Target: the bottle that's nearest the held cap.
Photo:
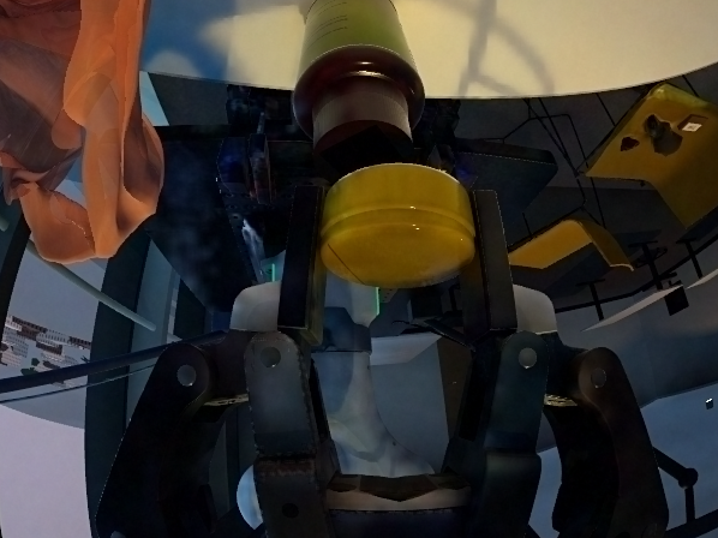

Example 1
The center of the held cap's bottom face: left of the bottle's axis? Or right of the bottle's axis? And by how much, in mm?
8 mm right
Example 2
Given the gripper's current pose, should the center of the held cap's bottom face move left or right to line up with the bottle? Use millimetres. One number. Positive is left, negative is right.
+8
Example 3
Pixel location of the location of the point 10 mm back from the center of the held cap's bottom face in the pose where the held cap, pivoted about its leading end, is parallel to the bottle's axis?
(401,242)
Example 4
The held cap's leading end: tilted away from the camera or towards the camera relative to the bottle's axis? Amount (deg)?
1° towards
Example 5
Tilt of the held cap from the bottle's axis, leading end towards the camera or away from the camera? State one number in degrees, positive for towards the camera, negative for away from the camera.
+1
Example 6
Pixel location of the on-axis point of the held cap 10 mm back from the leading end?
(397,242)
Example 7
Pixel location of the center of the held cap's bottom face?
(397,210)
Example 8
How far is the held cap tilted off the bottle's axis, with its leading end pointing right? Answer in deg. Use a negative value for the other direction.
+6
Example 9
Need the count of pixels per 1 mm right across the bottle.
3.1
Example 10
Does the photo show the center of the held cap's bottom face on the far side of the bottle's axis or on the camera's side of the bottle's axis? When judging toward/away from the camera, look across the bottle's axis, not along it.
Camera's side
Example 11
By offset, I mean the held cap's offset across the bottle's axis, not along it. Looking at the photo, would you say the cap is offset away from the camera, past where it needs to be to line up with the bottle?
No
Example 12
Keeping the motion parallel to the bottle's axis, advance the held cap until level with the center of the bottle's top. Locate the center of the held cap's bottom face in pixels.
(388,151)
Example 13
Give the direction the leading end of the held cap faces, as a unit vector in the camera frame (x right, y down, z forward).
[0.04, -0.86, 0.51]
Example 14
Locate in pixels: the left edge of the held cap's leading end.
(326,211)
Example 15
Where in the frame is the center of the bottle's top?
(364,158)
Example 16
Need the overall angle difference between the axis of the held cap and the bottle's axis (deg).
6
